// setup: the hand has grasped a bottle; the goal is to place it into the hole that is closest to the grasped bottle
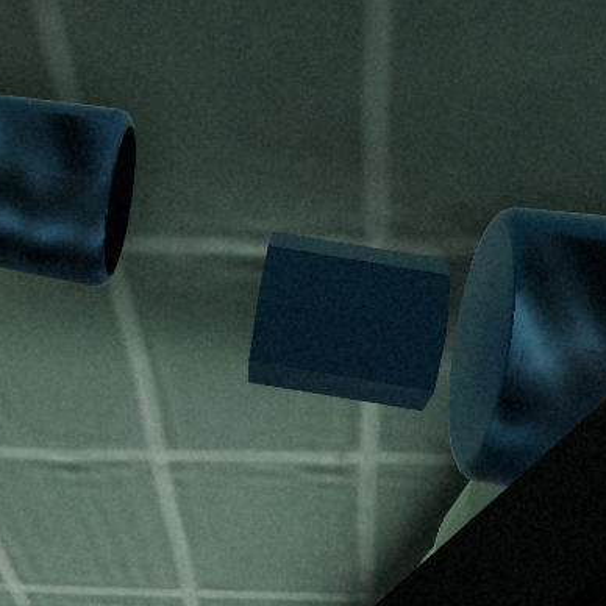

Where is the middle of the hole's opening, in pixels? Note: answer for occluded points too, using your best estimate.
x=120, y=201
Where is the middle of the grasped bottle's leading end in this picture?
x=260, y=306
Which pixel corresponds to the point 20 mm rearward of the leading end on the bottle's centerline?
x=466, y=338
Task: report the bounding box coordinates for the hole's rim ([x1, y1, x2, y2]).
[104, 126, 135, 275]
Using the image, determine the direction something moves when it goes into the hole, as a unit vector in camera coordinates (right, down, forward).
[-0.99, -0.15, -0.08]
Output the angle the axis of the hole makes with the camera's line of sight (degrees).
82
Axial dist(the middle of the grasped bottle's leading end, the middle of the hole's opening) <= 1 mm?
no
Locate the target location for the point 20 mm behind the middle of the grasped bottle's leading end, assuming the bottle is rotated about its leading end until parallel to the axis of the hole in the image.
x=462, y=337
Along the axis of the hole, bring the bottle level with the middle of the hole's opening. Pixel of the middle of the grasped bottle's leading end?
x=91, y=280
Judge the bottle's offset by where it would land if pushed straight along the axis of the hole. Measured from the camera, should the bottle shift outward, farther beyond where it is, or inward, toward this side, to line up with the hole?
Outward
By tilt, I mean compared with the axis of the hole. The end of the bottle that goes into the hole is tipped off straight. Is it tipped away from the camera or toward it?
away
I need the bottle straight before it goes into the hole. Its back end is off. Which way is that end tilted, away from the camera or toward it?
Toward the camera.
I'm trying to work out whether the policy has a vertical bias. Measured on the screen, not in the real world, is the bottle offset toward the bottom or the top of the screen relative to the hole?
Bottom
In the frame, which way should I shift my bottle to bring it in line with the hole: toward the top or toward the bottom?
top
